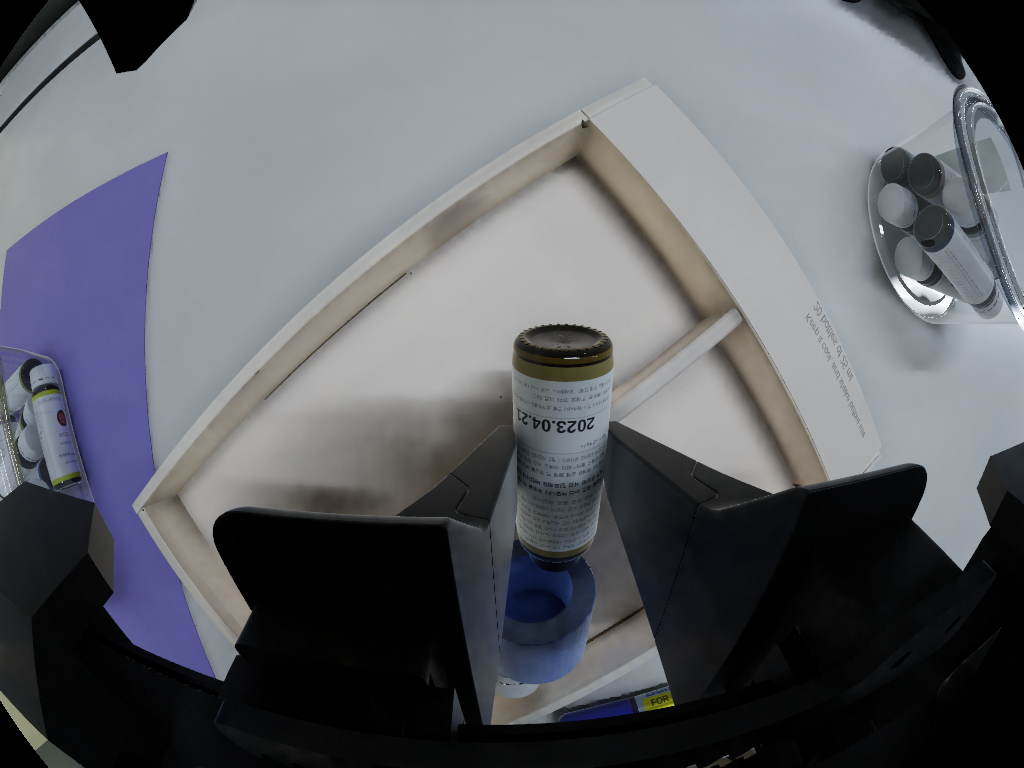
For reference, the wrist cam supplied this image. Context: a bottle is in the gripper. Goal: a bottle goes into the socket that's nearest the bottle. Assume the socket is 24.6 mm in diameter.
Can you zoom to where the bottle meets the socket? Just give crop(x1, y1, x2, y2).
crop(350, 220, 770, 640)
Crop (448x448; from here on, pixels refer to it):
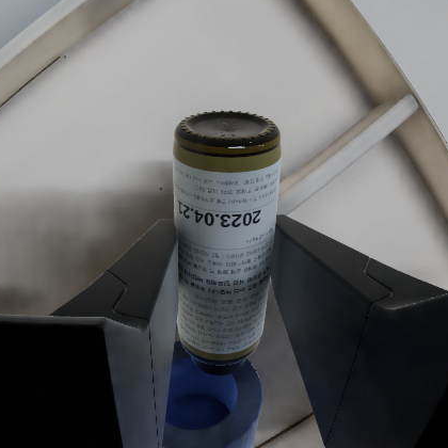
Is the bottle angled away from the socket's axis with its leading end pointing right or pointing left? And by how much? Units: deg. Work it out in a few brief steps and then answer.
Leading end at (218, 354)
50 mm back along its center line: (225, 206)
If it were straight, that would be at (218, 225)
The difference has a component of 8.6 px right
At about 4.47 px/mm, that's 8.6 / 4.47 = 1.9 mm
Its back end leans asin(1.9 / 50) = 2° that way, so its leading end points left
Final answer: Left, 2 deg
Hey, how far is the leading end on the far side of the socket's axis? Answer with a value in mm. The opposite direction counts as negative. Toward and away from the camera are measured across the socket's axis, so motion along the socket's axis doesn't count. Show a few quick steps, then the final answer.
Leading end at (218, 354), socket at (193, 391)
Gap along the axis ≈ 3.3 mm
Pushed straight in, it lands at (218, 360)
Its miss has a component of 30.0 px to the far side
Scale that way ≈ 2.85 px/mm
Offset = 30.0 / 2.85 = 10.5 mm
Final answer: 10.5
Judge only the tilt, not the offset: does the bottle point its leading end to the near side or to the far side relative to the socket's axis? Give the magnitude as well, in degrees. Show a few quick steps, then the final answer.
Leading end at (218, 354)
50 mm back along its center line: (225, 206)
If it were straight, that would be at (218, 225)
The difference has a component of 21.5 px to the far side
At about 2.79 px/mm, that's 21.5 / 2.79 = 7.7 mm
Its back end leans asin(7.7 / 50) = 9° that way, so its leading end points to the near side
Final answer: Near side, 9 deg
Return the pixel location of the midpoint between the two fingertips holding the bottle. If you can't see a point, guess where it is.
(214, 237)
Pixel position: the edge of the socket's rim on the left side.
(150, 392)
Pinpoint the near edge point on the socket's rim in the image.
(194, 430)
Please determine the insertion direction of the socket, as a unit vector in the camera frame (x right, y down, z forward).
[0.07, 0.84, 0.54]
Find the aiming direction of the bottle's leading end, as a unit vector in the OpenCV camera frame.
[0.03, 0.91, 0.41]
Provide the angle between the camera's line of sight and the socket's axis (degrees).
29 deg
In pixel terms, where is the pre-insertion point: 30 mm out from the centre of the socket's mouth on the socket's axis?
(189, 331)
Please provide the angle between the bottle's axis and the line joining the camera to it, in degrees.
42 deg
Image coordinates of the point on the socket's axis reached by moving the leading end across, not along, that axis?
(193, 386)
